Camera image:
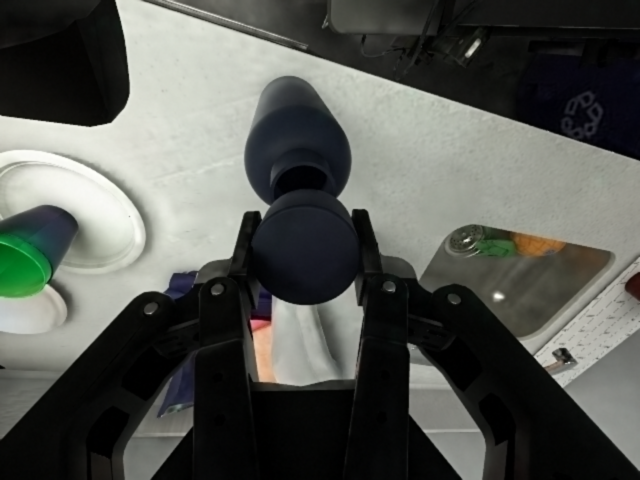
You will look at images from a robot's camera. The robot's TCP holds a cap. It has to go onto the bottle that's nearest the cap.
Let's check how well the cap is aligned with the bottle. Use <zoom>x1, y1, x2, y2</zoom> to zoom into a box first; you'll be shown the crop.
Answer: <zoom>220, 130, 400, 310</zoom>
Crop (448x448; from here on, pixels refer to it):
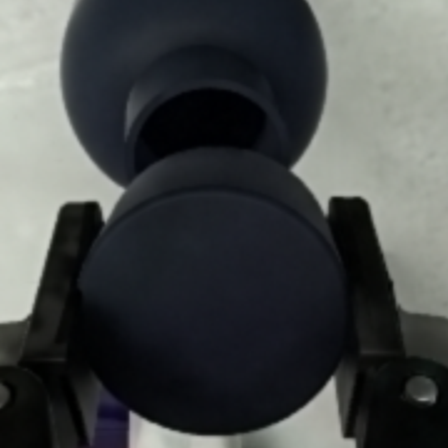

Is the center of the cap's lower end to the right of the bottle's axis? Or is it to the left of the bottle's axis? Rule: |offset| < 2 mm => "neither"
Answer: neither

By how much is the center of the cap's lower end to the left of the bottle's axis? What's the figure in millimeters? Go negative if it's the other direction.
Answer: +1.0

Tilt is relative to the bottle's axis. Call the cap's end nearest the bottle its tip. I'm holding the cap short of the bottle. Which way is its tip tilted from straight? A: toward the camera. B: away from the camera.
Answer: B

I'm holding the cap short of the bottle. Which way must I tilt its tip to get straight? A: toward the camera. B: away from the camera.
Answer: A

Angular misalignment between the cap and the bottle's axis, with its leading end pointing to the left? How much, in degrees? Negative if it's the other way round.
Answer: -5

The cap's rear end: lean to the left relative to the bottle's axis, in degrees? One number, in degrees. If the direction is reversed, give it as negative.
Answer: +5

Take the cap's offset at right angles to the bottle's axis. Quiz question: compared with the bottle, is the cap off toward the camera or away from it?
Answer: Away from it

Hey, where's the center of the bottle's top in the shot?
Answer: (208, 159)

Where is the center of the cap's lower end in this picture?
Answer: (218, 256)

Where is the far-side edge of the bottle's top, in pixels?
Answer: (219, 230)

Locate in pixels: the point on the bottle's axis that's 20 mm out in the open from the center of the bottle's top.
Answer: (216, 204)

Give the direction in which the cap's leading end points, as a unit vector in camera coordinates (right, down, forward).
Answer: [-0.01, -0.38, 0.93]

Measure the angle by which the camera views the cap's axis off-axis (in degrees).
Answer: 21

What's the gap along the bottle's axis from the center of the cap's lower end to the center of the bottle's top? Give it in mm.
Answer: 30.6 mm

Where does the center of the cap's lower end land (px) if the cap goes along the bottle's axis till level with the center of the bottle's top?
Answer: (207, 180)
